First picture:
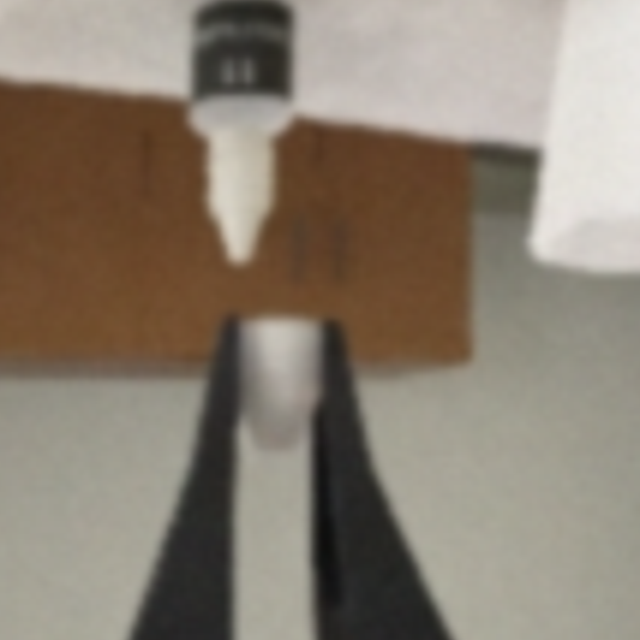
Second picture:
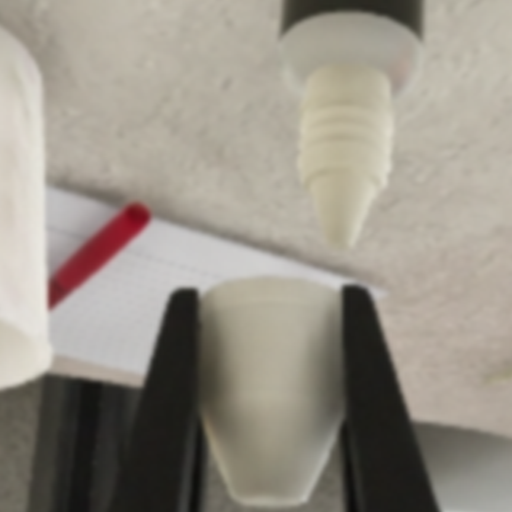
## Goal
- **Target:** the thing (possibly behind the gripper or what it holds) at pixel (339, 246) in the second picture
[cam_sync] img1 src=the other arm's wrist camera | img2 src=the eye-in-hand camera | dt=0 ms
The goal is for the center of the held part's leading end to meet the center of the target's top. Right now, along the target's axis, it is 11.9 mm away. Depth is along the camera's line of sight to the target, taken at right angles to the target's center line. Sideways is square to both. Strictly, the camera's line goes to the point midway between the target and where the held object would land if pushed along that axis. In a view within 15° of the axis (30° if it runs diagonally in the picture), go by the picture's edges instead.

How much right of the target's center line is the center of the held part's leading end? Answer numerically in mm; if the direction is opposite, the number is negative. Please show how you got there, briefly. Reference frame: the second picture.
Leading end at (274, 302), target at (339, 246)
Gap along the axis ≈ 11.9 mm
Pushed straight on, it lands at (277, 219)
Its miss has a component of 63.0 px left
Scale that way ≈ 7.28 px/mm
Offset = 63.0 / 7.28 = 8.7 mm
=> -8.7

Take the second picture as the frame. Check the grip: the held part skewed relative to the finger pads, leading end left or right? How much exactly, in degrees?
right, 2°

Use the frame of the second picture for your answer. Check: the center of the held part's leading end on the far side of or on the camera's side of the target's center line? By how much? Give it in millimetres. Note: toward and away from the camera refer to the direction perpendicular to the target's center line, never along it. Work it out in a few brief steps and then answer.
The second picture: leading end at (274, 302), target at (339, 246)
The first picture: leading end at (277, 325), target at (240, 261)
Let g be the gap along the axis, d the offset away from the second picture's camera, and s the offset to the right in the second picture
s ≈ -8.7 mm
In the second picture it looks 7.4 mm out along the axis: 0.92 g + 0.4 d + 0.01 s = 7.4
In the first picture it looks 13.3 mm out along the axis: 0.99 g - 0.17 d - 0.01 s = 13.3
Solving: g = 11.9 mm, d = -8.6 mm
=> camera's side, 8.6 mm
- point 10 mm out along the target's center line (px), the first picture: (240, 310)
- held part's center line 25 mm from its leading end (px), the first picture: (277, 446)
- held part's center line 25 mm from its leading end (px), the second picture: (269, 496)
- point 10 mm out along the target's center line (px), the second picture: (338, 313)
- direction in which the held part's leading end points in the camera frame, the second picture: [0.03, -0.94, 0.35]
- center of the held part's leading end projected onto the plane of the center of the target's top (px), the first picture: (277, 268)

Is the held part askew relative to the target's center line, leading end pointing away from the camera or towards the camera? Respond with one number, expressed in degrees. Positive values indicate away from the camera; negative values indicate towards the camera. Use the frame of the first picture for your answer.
1
